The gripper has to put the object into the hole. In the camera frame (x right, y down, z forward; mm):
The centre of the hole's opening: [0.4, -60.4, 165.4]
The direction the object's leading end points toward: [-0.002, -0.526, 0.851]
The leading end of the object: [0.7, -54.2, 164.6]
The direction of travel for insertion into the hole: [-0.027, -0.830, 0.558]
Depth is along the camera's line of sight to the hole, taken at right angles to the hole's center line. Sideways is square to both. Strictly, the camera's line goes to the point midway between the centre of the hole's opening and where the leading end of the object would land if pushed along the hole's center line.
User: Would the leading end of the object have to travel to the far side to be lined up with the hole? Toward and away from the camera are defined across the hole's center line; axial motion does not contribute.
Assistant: no

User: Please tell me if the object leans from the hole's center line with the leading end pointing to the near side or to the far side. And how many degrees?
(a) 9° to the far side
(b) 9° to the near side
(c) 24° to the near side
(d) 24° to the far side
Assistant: d

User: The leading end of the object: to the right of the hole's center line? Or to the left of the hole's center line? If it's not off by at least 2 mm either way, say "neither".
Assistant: neither
